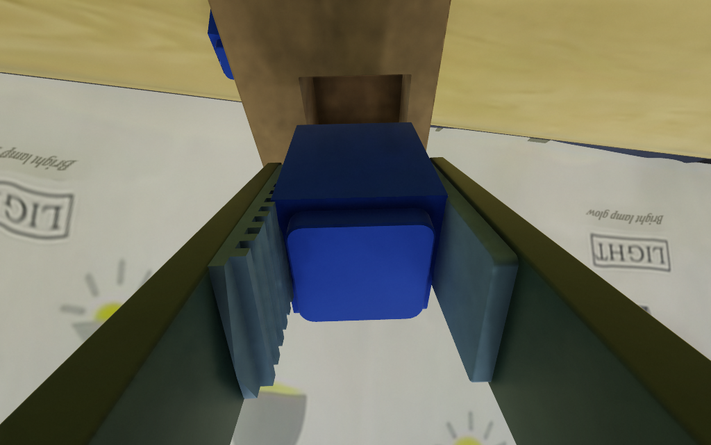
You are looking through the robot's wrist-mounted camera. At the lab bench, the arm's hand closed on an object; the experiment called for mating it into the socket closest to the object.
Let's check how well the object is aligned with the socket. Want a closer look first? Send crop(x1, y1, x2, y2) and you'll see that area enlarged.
crop(110, 0, 530, 420)
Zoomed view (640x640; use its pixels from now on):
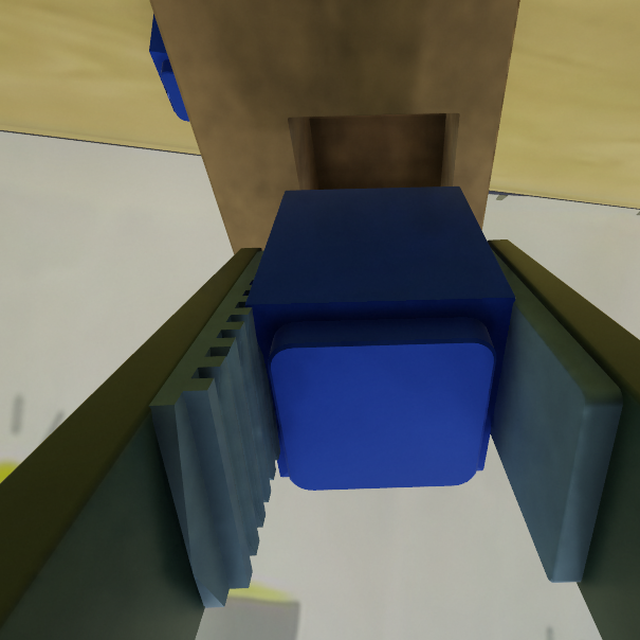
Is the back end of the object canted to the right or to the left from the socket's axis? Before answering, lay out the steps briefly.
Leading end at (373, 266)
30 mm back along its center line: (379, 360)
If it were straight, that would be at (369, 391)
The difference has a component of 8.4 px to the right
At about 6.4 px/mm, that's 8.4 / 6.4 = 1.3 mm
Its back end leans asin(1.3 / 30) = 2° that way, so its leading end points to the left
So: right
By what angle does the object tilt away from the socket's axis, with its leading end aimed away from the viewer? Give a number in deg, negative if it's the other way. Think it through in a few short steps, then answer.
Leading end at (373, 266)
30 mm back along its center line: (379, 360)
If it were straight, that would be at (369, 391)
The difference has a component of 26.2 px toward the viewer
At about 3.76 px/mm, that's 26.2 / 3.76 = 7.0 mm
Its back end leans asin(7.0 / 30) = 13° that way, so its leading end points away from the viewer
So: 13
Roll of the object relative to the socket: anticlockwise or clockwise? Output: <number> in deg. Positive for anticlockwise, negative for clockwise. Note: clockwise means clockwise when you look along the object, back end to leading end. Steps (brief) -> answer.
Across its leading end, its midline runs from (294, 268) to (453, 264)
Matched to the socket, that would run from (294, 270) to (453, 263)
So it's rolled about 1° clockwise
So: -1
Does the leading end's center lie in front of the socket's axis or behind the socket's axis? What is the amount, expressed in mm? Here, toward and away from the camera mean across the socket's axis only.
0.0 mm
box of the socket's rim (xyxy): [287, 112, 460, 252]
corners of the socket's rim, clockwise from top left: (287, 117), (460, 112), (446, 250), (310, 252)
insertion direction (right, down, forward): [0.02, -0.76, 0.65]
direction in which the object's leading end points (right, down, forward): [-0.03, -0.59, 0.80]
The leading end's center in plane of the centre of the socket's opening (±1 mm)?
no
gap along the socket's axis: 26.7 mm
